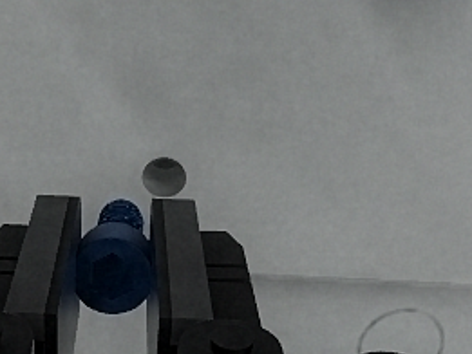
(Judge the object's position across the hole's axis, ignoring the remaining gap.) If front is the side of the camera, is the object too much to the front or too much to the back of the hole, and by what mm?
Too much to the front, 2.3 mm.

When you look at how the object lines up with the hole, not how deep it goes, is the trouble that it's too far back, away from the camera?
No

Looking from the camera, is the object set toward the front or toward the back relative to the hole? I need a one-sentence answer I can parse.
It is set toward the front.

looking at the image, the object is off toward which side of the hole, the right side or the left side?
the left side

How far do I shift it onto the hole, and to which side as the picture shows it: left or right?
7.6 mm to the right

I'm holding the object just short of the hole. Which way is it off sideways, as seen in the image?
Left.

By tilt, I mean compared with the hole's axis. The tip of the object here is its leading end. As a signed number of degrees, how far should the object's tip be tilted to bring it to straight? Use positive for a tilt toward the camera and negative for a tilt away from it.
+10°
